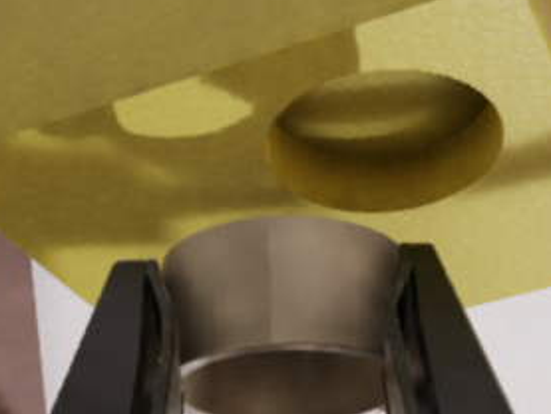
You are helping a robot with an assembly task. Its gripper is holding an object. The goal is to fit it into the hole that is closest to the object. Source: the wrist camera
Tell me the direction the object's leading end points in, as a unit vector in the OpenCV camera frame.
[-0.05, -0.92, 0.39]
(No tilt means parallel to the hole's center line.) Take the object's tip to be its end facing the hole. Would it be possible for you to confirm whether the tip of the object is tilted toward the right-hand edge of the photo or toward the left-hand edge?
It is tilted toward the right-hand edge.
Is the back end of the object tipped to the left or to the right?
left
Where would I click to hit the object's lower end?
[285, 270]
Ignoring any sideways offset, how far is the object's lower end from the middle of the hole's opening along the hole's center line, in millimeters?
14.9 mm
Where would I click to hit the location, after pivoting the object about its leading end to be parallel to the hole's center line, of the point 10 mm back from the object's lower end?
[290, 356]
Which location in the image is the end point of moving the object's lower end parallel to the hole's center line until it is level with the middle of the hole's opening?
[280, 153]
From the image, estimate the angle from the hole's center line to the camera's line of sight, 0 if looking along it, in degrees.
54
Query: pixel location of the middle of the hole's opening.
[384, 146]
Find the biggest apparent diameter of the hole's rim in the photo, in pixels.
240
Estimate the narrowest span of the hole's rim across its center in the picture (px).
142
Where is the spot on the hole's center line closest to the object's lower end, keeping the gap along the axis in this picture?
[396, 263]
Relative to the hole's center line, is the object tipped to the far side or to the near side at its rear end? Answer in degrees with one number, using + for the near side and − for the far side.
-6
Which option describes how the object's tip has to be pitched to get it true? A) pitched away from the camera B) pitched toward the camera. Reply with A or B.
A
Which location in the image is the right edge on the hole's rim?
[504, 138]
